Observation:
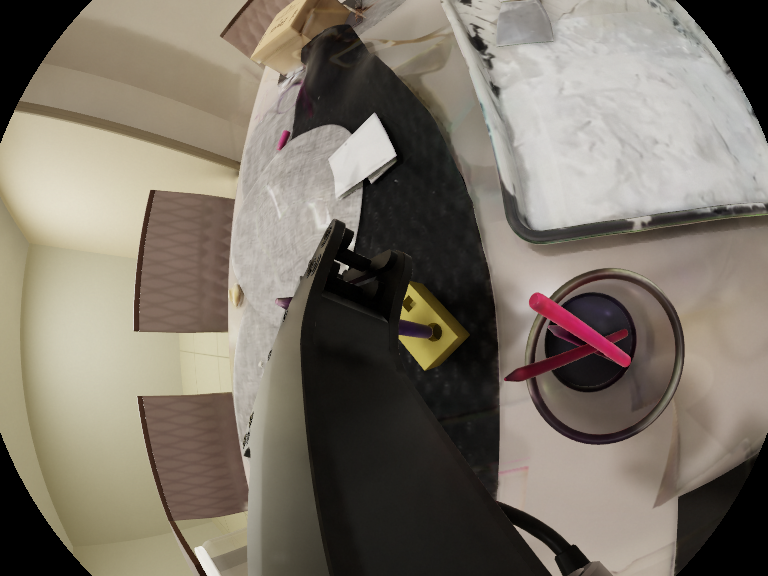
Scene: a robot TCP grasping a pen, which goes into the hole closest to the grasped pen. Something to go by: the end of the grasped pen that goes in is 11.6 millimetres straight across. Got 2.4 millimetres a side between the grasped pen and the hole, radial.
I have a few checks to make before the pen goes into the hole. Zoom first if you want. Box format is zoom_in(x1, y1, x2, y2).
zoom_in(370, 290, 470, 390)
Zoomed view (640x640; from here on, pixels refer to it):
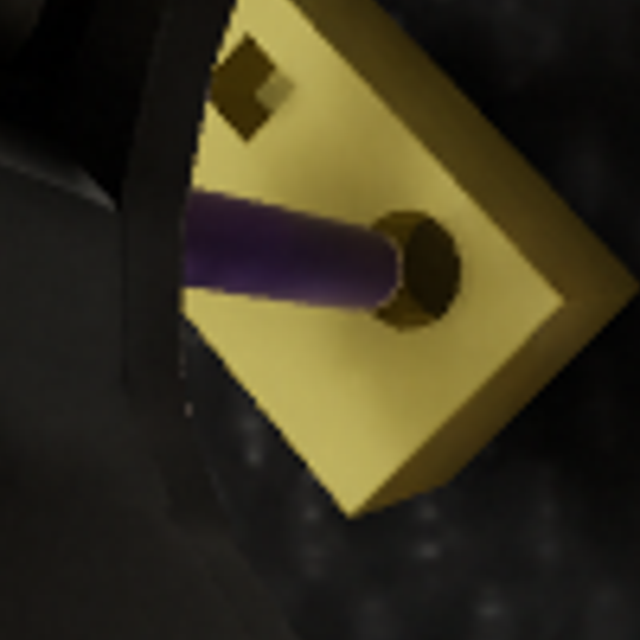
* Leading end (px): [373, 271]

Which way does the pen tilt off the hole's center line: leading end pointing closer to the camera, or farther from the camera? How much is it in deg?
Closer, 2°

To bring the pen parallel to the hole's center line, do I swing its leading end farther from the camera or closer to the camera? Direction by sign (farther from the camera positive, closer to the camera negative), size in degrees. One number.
2

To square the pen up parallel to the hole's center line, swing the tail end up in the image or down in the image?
Down
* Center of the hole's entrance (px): [406, 270]
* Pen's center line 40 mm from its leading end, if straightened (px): [213, 286]
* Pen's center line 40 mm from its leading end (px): [201, 241]
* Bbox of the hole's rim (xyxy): [352, 209, 461, 330]
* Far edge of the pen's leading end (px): [339, 274]

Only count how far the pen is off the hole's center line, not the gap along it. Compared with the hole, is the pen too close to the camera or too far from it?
Too far
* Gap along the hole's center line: 4 mm
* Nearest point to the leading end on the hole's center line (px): [393, 271]

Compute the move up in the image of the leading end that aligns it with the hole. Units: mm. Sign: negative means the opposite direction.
0
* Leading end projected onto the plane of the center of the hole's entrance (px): [386, 269]
